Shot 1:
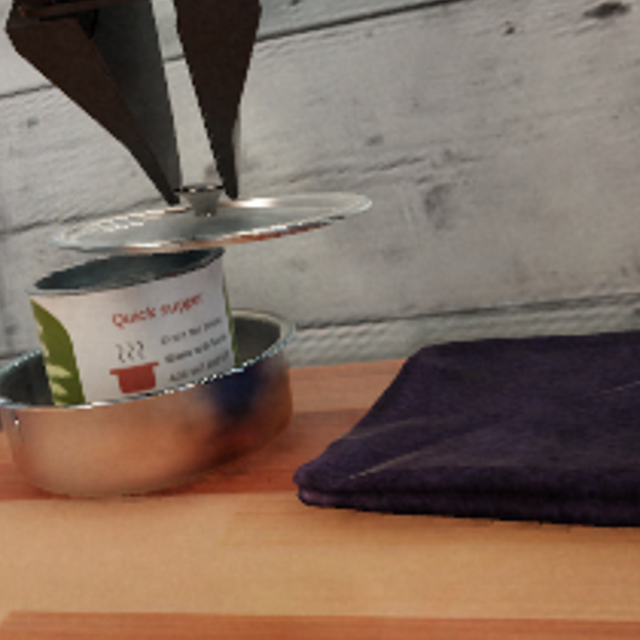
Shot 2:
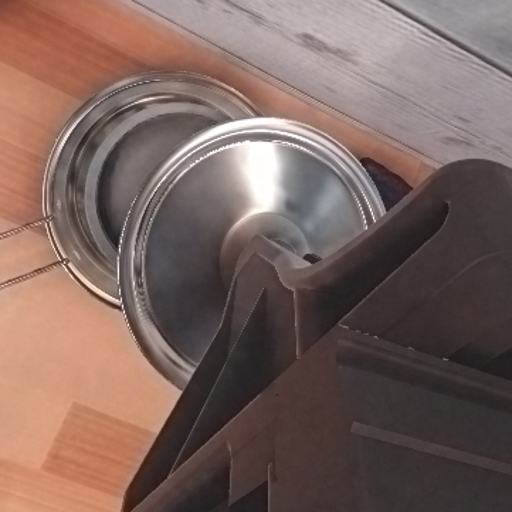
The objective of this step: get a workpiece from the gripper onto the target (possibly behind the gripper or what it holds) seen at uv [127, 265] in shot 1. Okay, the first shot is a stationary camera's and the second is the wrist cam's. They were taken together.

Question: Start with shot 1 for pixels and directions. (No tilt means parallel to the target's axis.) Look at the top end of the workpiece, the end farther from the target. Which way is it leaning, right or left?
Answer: Right

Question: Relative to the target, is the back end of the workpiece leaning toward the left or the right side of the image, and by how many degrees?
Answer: Toward the right side, 4 degrees

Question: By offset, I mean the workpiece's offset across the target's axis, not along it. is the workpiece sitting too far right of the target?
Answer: yes

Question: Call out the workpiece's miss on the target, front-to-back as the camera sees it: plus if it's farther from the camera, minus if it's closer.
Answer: -19 mm

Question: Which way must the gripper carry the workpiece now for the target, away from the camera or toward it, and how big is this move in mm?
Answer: Away from the camera, 19 mm.

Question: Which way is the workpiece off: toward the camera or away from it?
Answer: Toward the camera, 19 mm.
